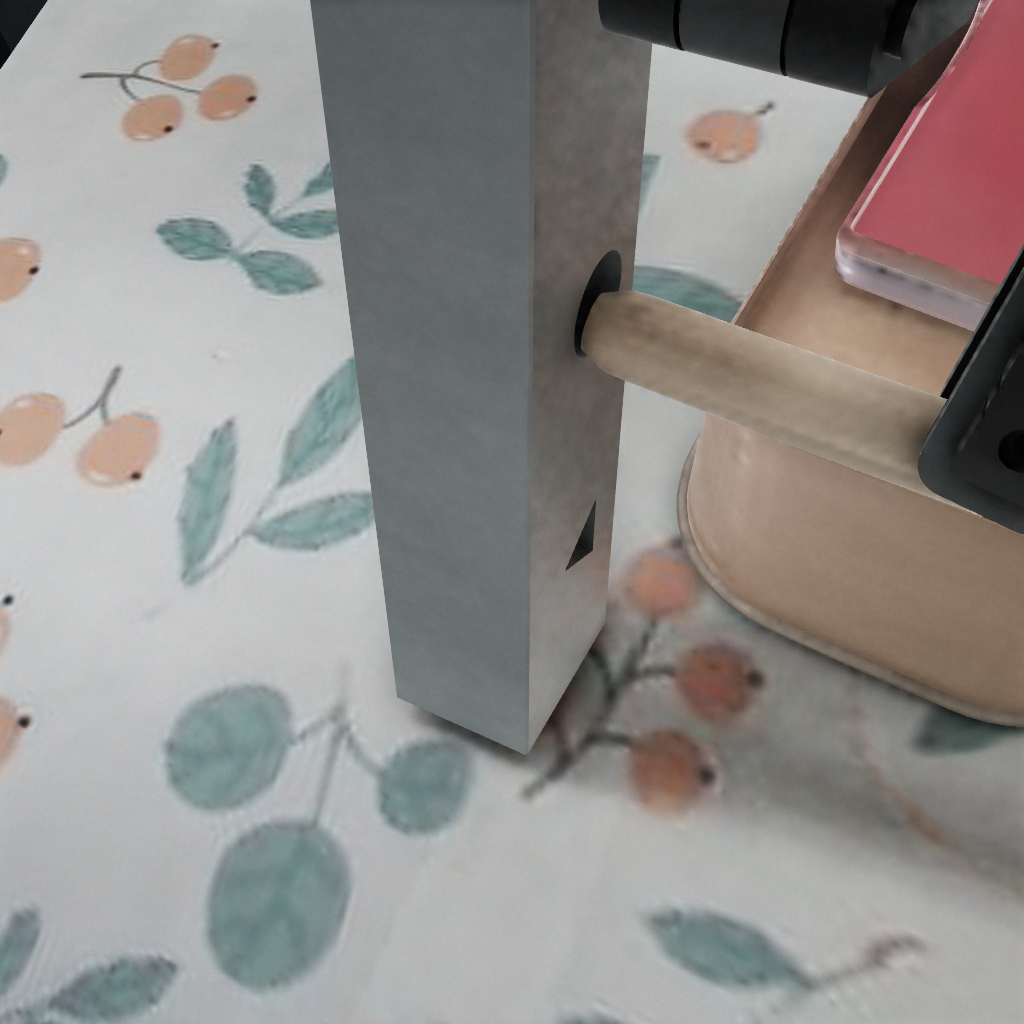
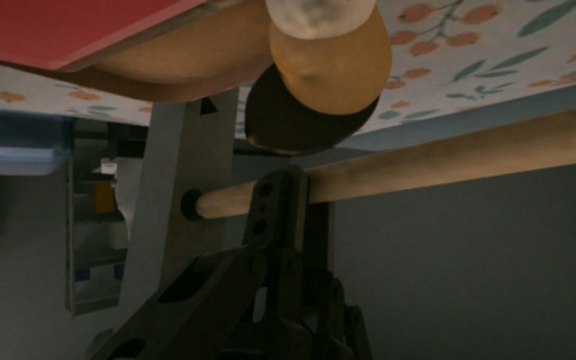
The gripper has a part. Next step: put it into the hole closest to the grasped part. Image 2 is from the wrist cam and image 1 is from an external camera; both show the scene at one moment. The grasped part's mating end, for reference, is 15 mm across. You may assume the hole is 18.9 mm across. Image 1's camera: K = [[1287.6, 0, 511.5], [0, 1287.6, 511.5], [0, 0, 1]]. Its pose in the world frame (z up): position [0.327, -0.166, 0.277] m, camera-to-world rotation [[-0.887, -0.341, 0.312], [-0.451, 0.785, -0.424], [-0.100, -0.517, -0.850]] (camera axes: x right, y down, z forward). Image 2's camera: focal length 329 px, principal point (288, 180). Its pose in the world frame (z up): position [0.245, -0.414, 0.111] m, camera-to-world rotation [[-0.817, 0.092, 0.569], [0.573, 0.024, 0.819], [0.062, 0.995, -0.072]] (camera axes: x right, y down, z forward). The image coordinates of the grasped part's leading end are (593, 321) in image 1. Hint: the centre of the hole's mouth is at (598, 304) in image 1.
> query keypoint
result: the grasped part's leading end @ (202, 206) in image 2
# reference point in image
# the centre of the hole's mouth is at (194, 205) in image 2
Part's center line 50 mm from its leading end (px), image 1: (883, 427)
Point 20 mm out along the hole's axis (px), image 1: (708, 339)
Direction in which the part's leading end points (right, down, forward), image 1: [-0.90, -0.37, 0.23]
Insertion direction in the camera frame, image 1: [-0.89, -0.34, 0.31]
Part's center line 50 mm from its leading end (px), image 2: (269, 193)
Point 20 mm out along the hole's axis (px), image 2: (219, 203)
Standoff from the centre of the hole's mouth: 1.2 mm
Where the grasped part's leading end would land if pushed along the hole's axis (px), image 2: (201, 207)
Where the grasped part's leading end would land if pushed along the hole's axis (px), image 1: (586, 319)

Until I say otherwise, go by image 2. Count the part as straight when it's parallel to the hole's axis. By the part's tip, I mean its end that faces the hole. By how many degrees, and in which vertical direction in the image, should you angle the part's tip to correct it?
5° up

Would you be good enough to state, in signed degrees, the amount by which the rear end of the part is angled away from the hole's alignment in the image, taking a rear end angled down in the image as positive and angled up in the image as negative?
-5°

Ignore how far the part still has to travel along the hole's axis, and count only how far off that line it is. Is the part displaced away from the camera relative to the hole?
Yes

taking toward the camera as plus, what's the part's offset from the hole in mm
-4.5 mm

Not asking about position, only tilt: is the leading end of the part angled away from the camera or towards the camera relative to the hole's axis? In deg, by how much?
Away, 1°
